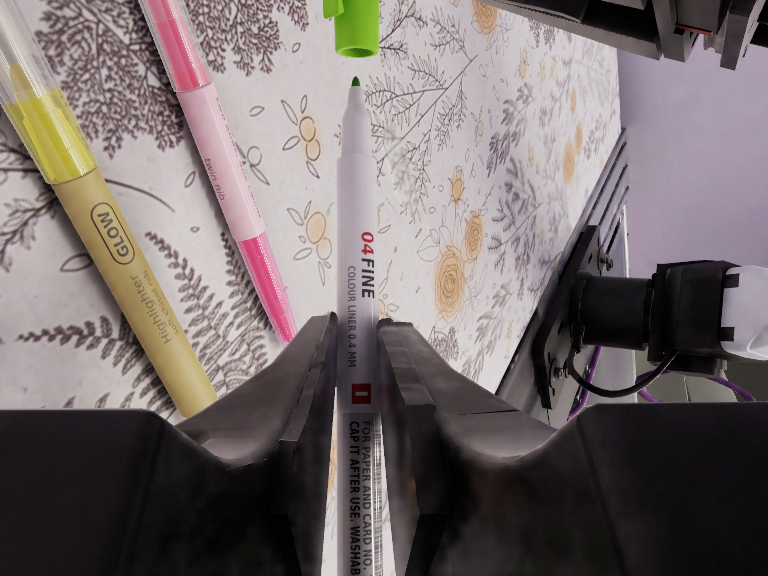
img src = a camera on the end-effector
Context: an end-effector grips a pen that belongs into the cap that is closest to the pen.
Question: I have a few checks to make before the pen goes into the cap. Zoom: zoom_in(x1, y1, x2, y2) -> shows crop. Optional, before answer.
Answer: zoom_in(280, 30, 460, 210)
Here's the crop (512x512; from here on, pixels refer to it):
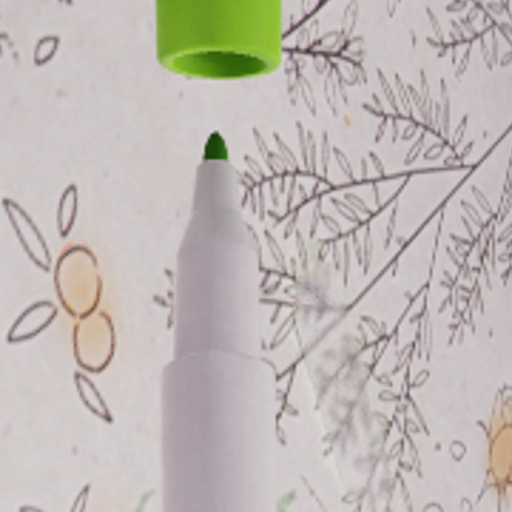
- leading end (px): (215, 132)
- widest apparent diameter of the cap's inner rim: 94 px
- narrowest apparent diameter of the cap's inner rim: 23 px
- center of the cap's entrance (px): (219, 63)
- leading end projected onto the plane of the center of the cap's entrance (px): (215, 73)
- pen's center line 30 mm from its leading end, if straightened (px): (218, 463)

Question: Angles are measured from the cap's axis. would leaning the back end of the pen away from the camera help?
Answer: yes

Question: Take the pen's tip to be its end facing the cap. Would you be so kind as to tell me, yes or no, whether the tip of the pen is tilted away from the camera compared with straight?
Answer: Yes

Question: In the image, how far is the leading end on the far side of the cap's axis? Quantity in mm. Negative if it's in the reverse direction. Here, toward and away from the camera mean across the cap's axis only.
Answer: 3.8
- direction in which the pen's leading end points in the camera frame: [-0.02, -0.98, 0.20]
